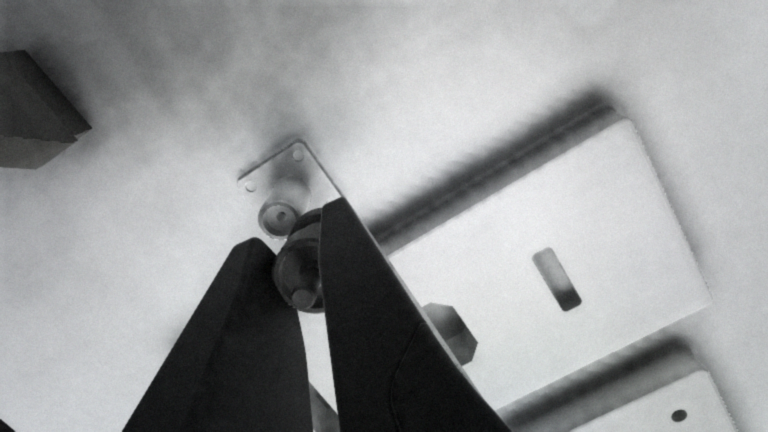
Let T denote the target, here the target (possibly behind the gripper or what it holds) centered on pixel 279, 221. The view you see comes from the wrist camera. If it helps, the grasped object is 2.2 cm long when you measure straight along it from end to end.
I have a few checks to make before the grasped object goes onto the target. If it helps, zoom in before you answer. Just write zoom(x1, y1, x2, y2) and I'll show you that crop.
zoom(220, 180, 440, 400)
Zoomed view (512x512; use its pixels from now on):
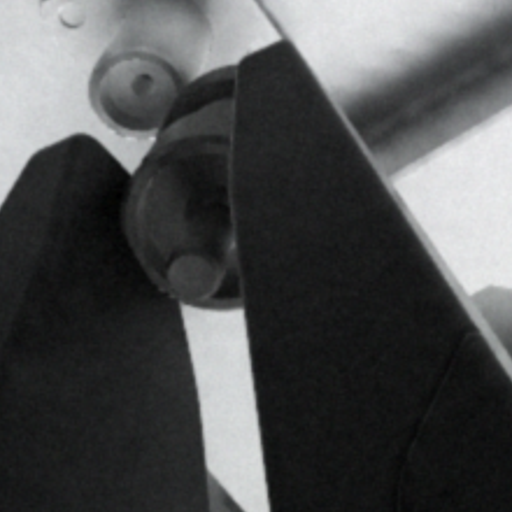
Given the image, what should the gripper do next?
Tilt the grasped object's rear end 6 degrees right, pivoting on its leading end. Shift the grasped object 9.9 mm left and 0.7 mm towards the camera. Then slide it straight on.
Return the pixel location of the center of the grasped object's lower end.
[251, 147]
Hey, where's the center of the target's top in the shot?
[138, 95]
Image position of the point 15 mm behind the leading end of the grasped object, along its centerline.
[214, 227]
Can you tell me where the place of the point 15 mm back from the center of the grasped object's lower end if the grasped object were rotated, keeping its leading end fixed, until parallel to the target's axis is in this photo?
[233, 238]
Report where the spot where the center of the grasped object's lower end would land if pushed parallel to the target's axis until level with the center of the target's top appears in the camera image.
[253, 140]
